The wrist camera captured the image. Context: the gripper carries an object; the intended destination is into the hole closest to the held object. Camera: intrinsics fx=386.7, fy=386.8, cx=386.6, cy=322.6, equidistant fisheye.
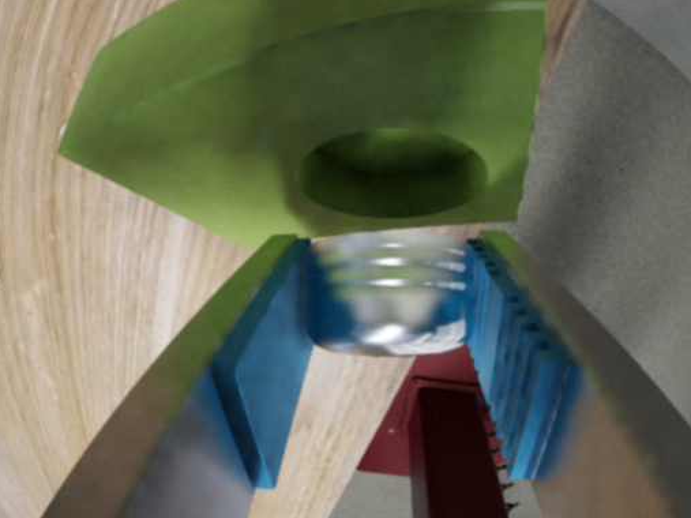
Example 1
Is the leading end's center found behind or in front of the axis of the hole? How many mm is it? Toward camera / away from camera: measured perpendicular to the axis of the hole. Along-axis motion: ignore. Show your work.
Leading end at [390, 251], hole at [392, 182]
Gap along the axis ≈ 12.7 mm
Pushed straight in, it lands at [389, 194]
Its miss has a component of 12.1 px away from the viewer
Scale that way ≈ 2.13 px/mm
Offset = 12.1 / 2.13 = 5.7 mm
So: behind, 5.7 mm

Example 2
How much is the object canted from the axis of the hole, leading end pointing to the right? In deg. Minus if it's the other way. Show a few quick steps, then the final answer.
Leading end at [390, 251]
20 mm back along its center line: [390, 349]
If it were straight, that would be at [391, 349]
The difference has a component of 0.9 px to the left
At about 5.05 px/mm, that's 0.9 / 5.05 = 0.2 mm
Its rear end leans asin(0.2 / 20) = 1° that way, so its leading end points to the right
So: 1

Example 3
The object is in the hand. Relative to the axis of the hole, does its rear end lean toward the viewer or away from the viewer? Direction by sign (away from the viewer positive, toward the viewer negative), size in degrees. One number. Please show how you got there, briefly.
If it were straight, the object would be seen about 73° from end-on
It's seen about 79° from end-on
Its rear end leans 79 - 73 = 6° away from the viewer, so its leading end points toward the viewer
So: 6

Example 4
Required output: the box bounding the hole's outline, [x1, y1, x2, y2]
[296, 128, 488, 218]

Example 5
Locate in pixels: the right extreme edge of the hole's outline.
[486, 184]

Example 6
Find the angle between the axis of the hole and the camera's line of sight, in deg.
62 degrees
